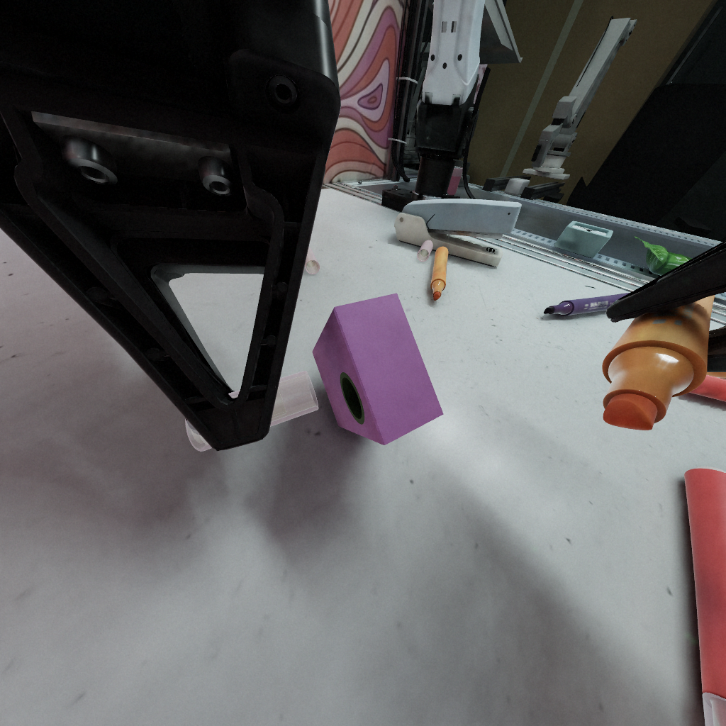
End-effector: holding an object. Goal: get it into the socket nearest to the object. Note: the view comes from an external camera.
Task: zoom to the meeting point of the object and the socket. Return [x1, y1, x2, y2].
[260, 320, 410, 470]
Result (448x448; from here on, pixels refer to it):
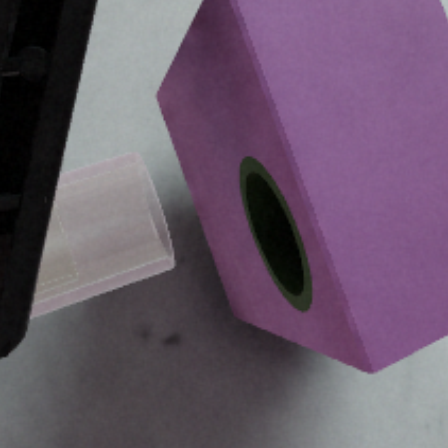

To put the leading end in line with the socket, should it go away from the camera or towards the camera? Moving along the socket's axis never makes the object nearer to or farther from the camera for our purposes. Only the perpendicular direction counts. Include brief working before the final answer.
Leading end at (154, 209), socket at (272, 233)
Gap along the axis ≈ 12.0 mm
Pushed straight in, it lands at (243, 177)
Its miss has a component of 7.8 px away from the camera
Scale that way ≈ 2.09 px/mm
Offset = 7.8 / 2.09 = 3.7 mm
=> towards

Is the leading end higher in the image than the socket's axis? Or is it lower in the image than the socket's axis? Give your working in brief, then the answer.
Leading end at (154, 209), socket at (272, 233)
Gap along the axis ≈ 12.0 mm
Pushed straight in, it lands at (243, 177)
Its miss has a component of 63.2 px up in the image
Scale that way ≈ 7.85 px/mm
Offset = 63.2 / 7.85 = 8.1 mm
=> higher

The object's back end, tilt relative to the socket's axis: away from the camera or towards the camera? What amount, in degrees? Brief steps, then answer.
If it were straight, the object would be seen about 83° from end-on
It's seen about 84° from end-on
Its back end leans 84 - 83 = 1° away from the camera, so its leading end points towards the camera
=> away, 1 degree

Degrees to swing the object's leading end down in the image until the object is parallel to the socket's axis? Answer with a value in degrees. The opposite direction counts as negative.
-1

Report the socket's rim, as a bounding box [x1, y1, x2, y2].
[245, 171, 304, 295]

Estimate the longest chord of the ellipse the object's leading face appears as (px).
123 px

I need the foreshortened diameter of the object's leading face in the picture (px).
13 px

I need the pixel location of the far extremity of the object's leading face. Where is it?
(149, 213)

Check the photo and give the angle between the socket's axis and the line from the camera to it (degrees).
74 degrees
